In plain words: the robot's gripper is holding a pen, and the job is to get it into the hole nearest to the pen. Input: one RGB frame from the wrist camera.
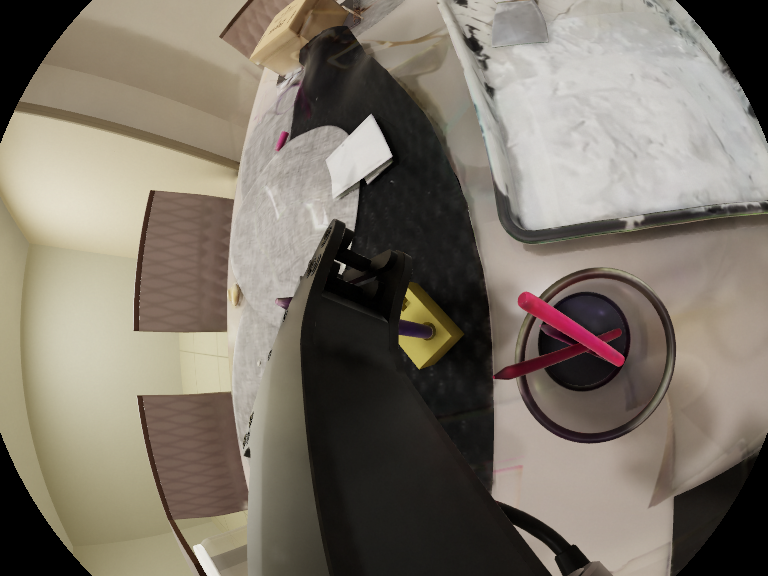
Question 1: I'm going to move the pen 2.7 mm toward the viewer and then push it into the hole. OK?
Not yet. That move goes the wrong way. Tilt the pen's rear end 8° toward the bottom of the picture, pivoting on its leading end. Shift the pen 2.7 mm away from the viewer. Then guide it straight in.

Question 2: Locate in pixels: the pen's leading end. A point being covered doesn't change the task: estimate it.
[428, 332]

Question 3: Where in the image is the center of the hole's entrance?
[427, 331]

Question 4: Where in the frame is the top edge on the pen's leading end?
[428, 326]

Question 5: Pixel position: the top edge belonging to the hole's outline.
[426, 321]

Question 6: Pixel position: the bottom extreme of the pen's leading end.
[428, 338]

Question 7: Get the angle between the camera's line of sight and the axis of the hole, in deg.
27°

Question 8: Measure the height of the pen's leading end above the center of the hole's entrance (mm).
3.9 mm

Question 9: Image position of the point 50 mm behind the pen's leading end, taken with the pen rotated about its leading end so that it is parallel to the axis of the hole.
[395, 335]
